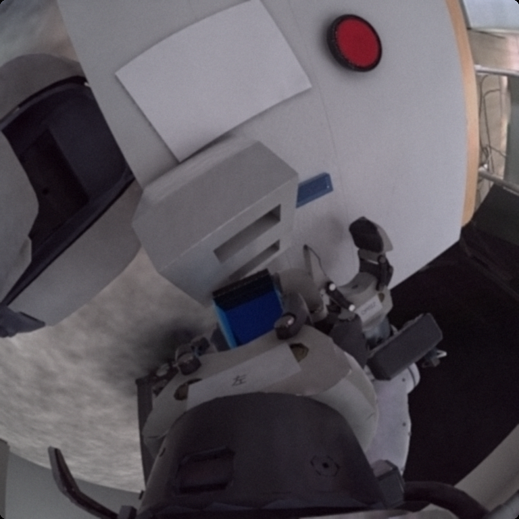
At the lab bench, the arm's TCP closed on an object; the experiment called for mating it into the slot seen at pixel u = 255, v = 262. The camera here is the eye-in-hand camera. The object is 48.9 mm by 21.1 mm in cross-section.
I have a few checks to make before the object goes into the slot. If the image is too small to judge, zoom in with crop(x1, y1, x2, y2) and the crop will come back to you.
crop(170, 210, 320, 360)
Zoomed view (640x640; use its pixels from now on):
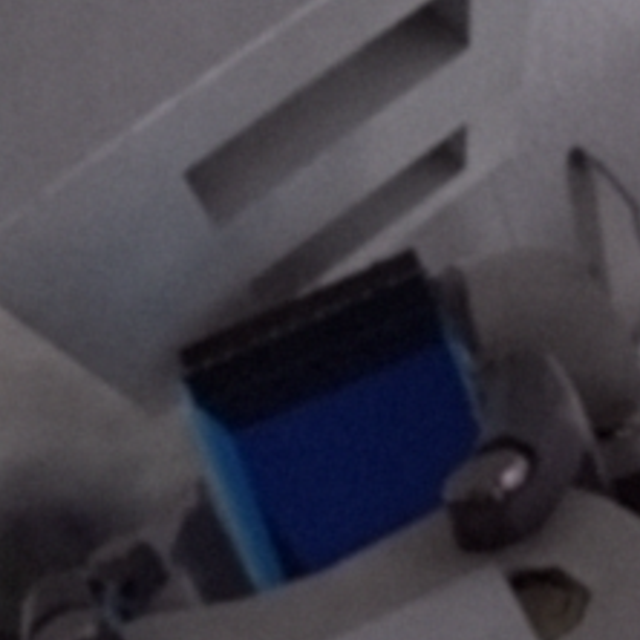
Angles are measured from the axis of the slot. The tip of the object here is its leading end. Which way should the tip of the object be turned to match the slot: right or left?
Left
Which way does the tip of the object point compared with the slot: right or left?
Right
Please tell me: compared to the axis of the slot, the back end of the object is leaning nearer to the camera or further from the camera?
nearer
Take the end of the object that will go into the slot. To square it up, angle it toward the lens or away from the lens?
Toward the lens
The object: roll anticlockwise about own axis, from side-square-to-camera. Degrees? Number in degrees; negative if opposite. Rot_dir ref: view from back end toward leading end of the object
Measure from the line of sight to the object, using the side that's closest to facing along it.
7
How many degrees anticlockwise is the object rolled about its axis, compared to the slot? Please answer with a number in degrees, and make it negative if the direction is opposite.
4
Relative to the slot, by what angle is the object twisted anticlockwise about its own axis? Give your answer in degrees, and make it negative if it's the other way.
4
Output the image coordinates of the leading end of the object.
(306, 314)
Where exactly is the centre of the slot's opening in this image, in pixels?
(364, 222)
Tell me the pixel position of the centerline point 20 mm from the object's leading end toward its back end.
(341, 408)
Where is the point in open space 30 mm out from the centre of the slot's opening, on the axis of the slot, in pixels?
(463, 342)
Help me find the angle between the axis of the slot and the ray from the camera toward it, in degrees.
71
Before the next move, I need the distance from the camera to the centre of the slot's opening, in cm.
20.3 cm
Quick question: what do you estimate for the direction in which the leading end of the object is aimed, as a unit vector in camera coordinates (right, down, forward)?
[-0.34, -0.78, 0.52]
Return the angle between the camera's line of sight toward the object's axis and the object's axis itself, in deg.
62
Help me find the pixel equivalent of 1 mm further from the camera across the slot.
1.7
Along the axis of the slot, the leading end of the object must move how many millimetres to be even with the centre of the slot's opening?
8 mm
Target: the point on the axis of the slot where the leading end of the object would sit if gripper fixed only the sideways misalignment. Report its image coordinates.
(389, 253)
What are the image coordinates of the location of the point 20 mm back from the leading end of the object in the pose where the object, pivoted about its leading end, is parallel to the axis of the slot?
(371, 398)
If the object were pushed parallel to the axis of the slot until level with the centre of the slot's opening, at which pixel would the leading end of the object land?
(281, 282)
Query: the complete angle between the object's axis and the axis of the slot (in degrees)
19
